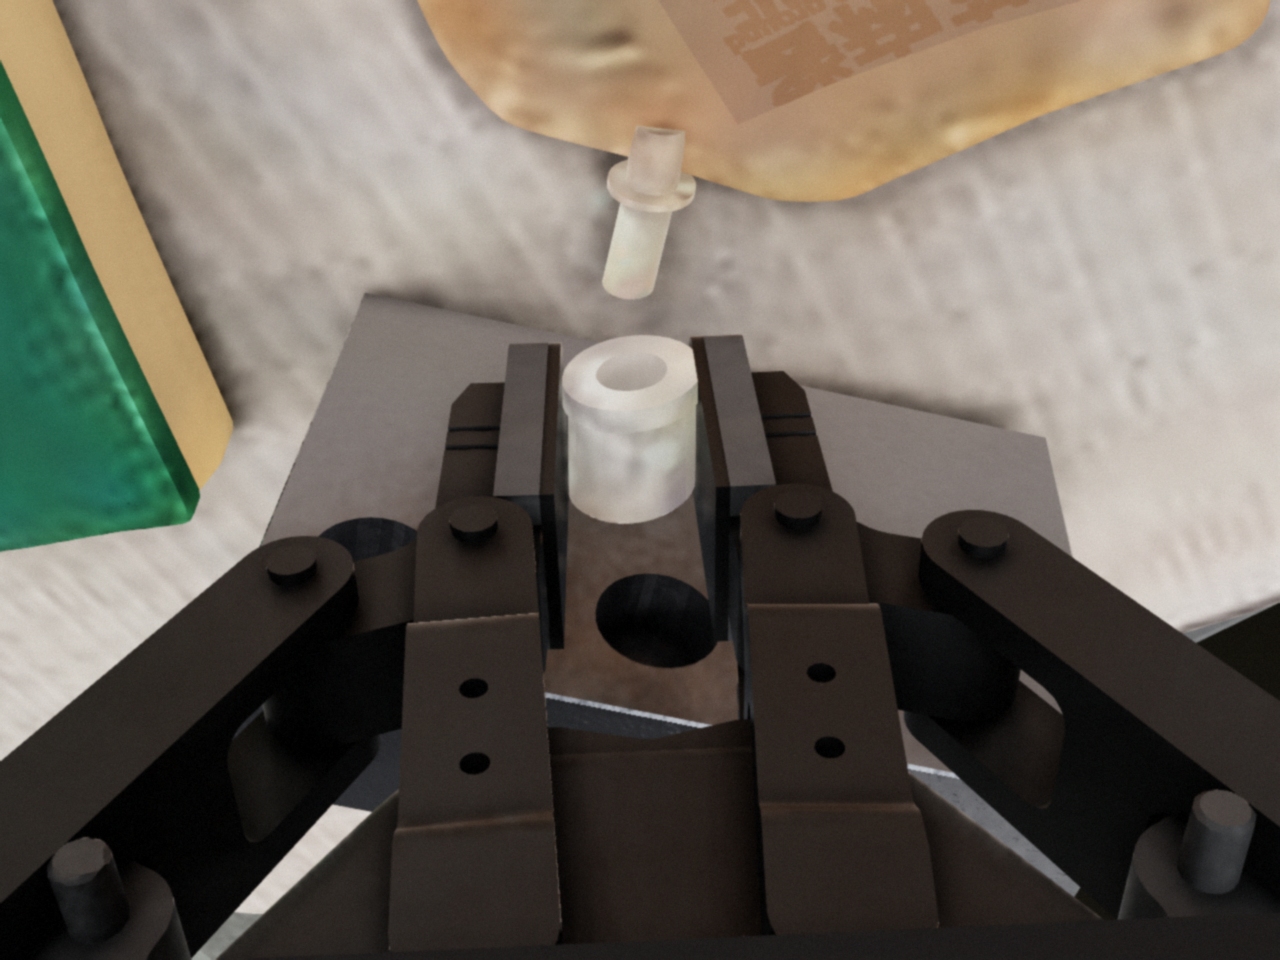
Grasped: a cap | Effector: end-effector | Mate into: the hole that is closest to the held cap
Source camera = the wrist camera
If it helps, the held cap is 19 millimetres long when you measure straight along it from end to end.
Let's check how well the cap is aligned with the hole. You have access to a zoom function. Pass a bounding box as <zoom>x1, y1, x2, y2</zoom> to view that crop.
<zoom>260, 410, 790, 940</zoom>
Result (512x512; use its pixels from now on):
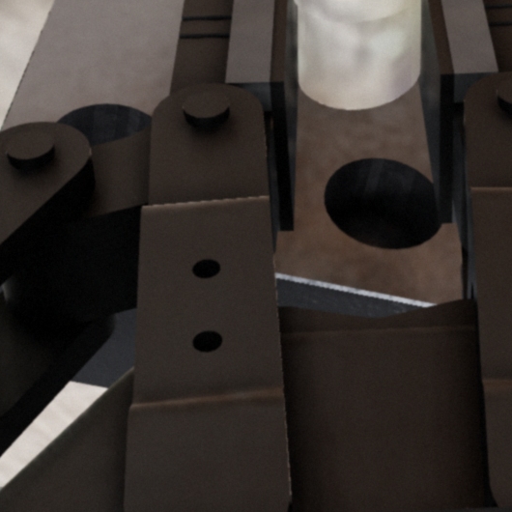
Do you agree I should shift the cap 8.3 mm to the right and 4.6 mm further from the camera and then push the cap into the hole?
Not yet. Tilt the cap's tail end 12° to the right and 4° nearer to the camera, pivoting on its leading end. Then make that move, and slide it straight in.
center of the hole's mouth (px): (383, 201)
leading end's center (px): (356, 80)
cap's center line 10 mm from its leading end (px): (357, 17)
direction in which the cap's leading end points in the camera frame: [-0.01, 0.83, 0.55]
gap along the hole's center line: 24.8 mm
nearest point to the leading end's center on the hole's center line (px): (420, 76)
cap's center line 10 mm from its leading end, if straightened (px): (371, 23)
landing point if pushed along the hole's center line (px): (323, 207)
